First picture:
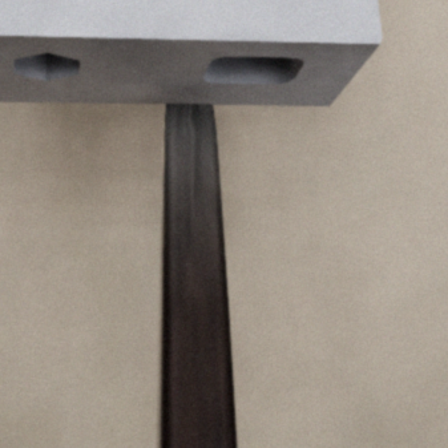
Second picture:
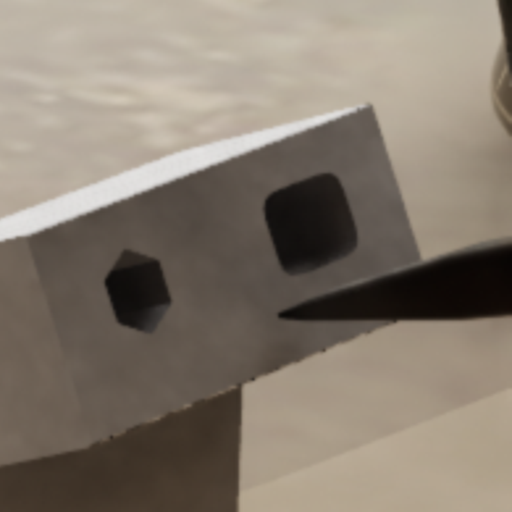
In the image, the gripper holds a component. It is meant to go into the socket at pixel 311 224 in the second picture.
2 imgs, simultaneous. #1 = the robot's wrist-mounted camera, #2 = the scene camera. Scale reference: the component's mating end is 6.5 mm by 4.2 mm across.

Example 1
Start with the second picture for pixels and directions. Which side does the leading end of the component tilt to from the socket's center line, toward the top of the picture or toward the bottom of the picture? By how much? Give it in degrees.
up, 3°
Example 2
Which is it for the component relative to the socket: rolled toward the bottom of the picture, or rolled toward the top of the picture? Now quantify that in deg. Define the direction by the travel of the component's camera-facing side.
down, 1°
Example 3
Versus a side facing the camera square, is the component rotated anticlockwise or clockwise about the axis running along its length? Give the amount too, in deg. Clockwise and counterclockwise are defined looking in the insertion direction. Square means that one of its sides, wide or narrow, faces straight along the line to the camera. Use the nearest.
anticlockwise, 11°
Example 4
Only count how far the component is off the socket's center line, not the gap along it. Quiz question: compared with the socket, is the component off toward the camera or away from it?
Toward it
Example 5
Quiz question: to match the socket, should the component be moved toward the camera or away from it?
Away from it
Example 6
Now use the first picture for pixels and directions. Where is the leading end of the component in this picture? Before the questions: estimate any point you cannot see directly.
(189, 104)
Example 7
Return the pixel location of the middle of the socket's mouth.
(252, 71)
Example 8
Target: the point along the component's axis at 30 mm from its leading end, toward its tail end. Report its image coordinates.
(195, 388)
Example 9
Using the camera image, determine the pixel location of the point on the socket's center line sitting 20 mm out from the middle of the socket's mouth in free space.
(265, 258)
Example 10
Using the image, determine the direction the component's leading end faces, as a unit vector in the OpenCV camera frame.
[-0.02, -0.94, 0.33]
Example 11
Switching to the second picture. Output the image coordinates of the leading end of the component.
(298, 307)
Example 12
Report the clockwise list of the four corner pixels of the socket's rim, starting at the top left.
(258, 197), (336, 167), (363, 250), (285, 281)
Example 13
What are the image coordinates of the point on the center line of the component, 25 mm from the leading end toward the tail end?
(498, 277)
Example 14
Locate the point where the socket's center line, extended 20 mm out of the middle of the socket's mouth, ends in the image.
(468, 186)
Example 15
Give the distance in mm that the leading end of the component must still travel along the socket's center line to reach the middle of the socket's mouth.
2 mm
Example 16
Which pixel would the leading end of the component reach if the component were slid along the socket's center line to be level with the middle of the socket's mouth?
(286, 310)
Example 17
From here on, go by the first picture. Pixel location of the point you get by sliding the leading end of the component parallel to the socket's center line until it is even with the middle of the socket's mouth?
(188, 90)
